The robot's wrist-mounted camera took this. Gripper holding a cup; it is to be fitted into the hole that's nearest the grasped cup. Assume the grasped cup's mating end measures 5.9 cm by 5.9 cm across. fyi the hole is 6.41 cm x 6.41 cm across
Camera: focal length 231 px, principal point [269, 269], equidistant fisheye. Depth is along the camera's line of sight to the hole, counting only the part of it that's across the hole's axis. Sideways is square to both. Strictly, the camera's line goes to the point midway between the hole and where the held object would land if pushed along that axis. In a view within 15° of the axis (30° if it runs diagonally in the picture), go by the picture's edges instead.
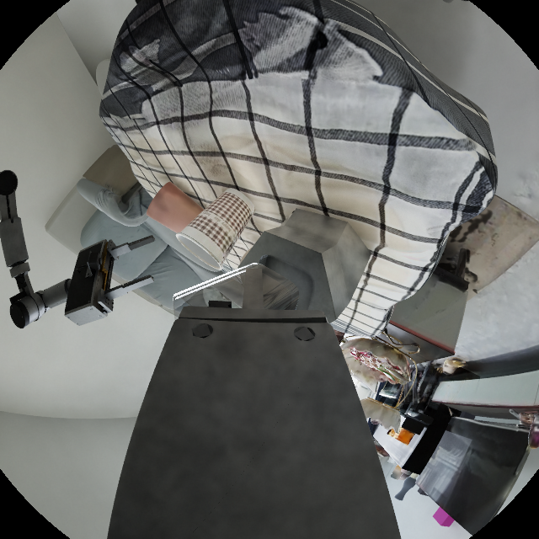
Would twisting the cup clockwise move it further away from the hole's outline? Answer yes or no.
Yes
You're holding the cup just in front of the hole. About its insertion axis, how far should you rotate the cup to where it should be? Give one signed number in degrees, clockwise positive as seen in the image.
-3°
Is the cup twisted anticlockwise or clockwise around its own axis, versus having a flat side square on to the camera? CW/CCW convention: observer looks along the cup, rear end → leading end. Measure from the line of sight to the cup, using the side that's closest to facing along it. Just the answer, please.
Anticlockwise
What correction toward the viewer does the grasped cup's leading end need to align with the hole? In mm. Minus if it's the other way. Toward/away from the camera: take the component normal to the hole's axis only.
0.3
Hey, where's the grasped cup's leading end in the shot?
[271, 297]
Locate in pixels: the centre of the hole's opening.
[281, 291]
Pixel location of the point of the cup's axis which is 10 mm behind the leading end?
[264, 301]
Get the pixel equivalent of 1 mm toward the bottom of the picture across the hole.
1.0
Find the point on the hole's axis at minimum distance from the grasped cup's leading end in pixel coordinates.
[271, 297]
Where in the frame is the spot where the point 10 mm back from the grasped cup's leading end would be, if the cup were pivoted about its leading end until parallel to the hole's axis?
[264, 301]
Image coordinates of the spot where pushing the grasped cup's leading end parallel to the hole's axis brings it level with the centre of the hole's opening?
[280, 290]
